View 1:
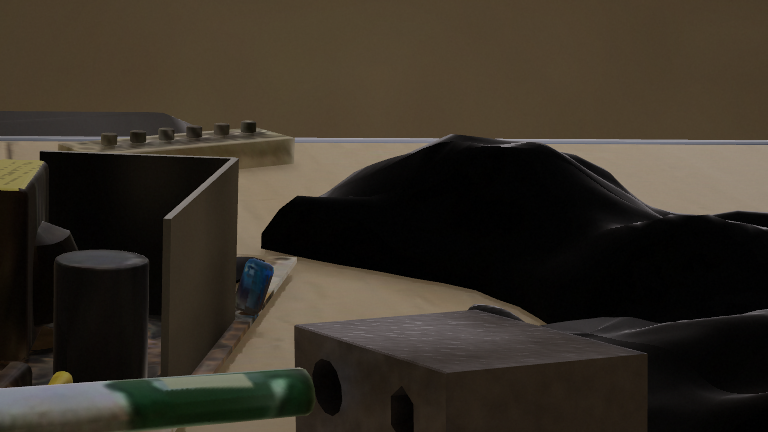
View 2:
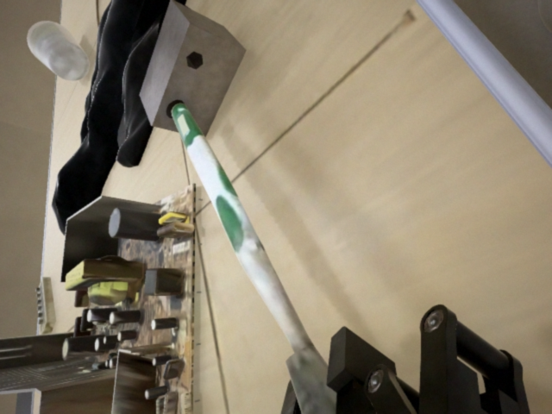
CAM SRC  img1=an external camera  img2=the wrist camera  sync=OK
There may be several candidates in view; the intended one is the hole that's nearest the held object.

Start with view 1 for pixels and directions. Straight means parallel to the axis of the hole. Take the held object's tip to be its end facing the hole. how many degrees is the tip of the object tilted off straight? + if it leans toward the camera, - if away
-2°
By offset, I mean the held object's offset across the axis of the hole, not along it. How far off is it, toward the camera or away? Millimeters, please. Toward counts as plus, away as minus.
+2.2 mm
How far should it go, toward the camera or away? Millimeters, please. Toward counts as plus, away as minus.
-2.2 mm
